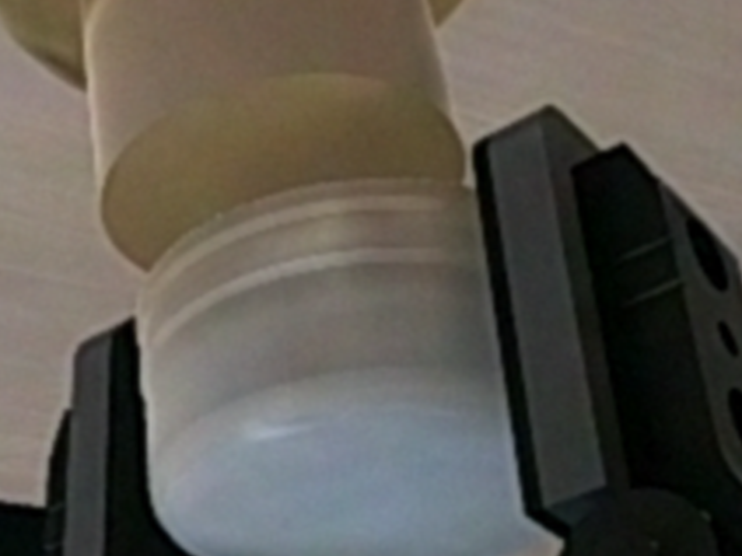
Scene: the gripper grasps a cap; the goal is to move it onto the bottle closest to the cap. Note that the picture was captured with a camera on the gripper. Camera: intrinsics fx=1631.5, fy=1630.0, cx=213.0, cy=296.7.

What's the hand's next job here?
Swing the cap's tail end 4° right, pivoting on its leading end. Shift the cap 5 mm left and 4 mm towards the camera. Then guide it straight on.

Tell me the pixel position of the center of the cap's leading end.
(355, 305)

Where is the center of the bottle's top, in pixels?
(283, 194)

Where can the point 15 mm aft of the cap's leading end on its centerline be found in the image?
(371, 449)

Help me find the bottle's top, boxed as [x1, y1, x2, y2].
[100, 73, 466, 294]

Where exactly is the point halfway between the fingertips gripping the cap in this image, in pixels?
(358, 319)

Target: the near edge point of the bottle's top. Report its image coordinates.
(259, 77)

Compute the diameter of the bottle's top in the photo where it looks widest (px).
370

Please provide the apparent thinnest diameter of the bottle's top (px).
214

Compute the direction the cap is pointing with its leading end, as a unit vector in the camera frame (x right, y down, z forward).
[-0.05, -0.85, 0.53]

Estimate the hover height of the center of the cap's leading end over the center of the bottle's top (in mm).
11
